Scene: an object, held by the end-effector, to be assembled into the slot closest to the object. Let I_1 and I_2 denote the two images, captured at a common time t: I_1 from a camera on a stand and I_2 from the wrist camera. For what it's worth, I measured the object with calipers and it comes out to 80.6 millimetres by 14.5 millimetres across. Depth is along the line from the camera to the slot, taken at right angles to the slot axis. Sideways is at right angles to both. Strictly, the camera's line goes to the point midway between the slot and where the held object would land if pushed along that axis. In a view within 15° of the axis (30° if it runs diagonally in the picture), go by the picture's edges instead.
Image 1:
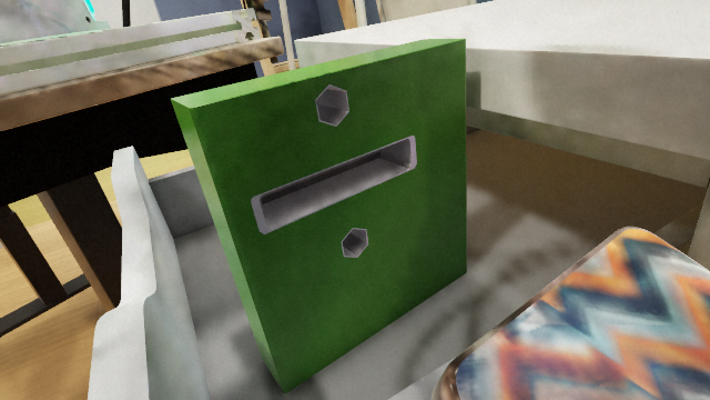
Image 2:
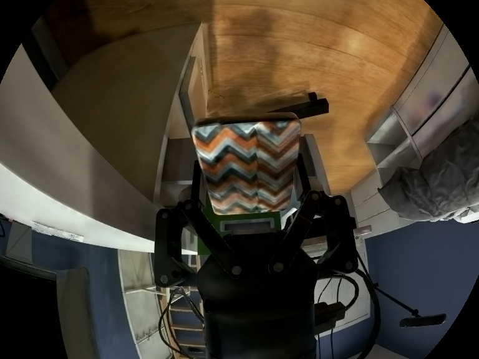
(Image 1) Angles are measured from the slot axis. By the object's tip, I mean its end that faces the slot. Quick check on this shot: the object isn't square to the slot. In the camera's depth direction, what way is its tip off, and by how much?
Toward the camera, 15°

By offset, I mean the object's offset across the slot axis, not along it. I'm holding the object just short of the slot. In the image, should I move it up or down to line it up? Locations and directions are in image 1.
up

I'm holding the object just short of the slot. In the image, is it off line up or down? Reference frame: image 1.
down

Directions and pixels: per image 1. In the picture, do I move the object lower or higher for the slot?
Move it higher in the picture.

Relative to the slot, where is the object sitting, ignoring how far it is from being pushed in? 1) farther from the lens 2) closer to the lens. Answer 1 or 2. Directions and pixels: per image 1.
2

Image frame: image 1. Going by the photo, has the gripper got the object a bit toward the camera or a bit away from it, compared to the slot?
A bit toward the camera, 7 mm.

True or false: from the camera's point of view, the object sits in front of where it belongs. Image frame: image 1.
True

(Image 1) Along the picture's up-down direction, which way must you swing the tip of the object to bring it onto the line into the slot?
Downward

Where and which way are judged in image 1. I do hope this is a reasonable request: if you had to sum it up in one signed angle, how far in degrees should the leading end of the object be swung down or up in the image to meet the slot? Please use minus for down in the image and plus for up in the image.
-16°
